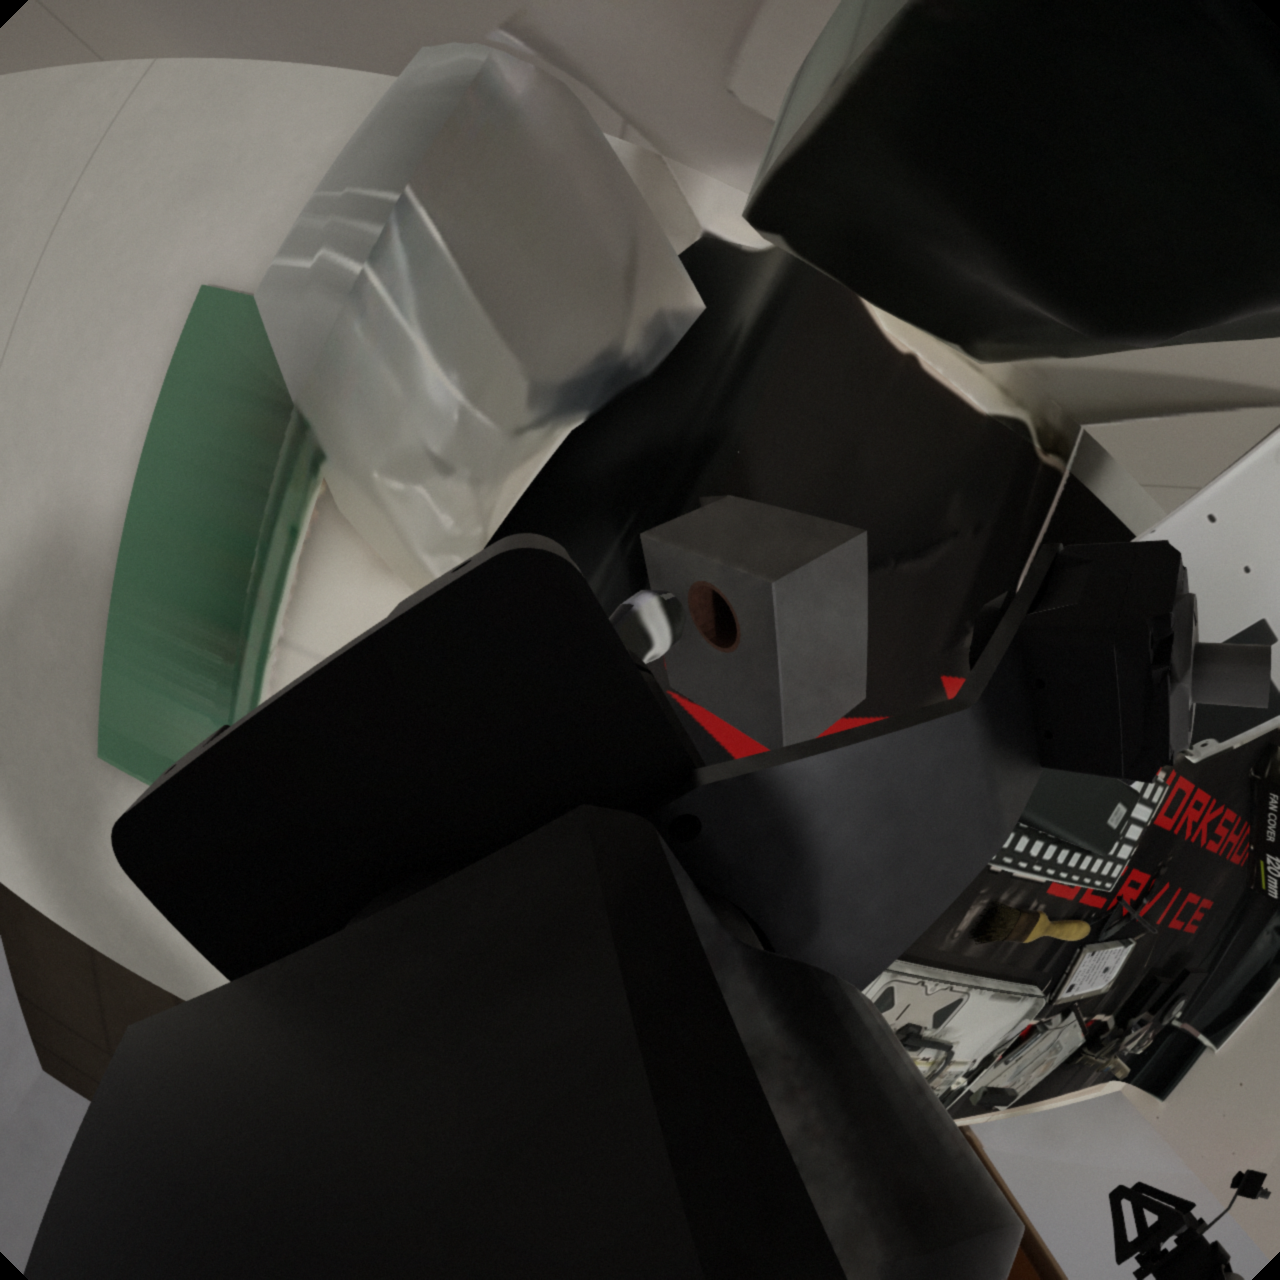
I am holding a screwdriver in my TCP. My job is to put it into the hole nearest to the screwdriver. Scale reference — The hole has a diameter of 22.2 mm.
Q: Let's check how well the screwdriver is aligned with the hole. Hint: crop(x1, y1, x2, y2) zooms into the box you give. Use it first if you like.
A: crop(610, 510, 810, 710)
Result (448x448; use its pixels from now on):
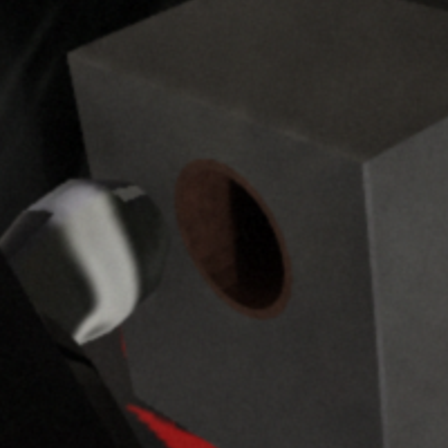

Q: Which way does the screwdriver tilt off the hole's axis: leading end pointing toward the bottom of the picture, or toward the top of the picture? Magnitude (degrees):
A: up, 9 deg

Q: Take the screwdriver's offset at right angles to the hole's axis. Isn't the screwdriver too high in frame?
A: Yes

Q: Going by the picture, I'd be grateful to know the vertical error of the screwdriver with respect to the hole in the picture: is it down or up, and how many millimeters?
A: Up, 9 mm

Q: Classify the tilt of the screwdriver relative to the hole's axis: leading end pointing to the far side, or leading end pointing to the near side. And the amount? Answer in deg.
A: far side, 6 deg

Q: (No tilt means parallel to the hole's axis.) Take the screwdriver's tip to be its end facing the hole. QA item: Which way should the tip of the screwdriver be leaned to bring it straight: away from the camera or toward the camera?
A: The tip should be leaned 6° toward the camera.

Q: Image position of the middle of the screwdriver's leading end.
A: [132, 220]

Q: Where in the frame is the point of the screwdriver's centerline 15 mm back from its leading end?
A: [59, 277]

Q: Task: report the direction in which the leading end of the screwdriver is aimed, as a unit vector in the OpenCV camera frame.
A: [0.68, -0.53, 0.50]

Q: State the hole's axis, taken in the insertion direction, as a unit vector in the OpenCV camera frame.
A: [0.80, -0.43, 0.42]

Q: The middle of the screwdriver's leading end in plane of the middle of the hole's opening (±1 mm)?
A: no

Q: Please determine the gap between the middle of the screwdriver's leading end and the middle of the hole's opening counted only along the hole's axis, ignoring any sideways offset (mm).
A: 12 mm

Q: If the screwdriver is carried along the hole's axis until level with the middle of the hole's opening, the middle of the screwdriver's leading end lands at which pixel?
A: [199, 186]

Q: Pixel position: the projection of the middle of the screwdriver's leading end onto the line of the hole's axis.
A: [164, 276]

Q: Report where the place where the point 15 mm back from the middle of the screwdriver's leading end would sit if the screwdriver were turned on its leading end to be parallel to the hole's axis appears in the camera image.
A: [46, 265]
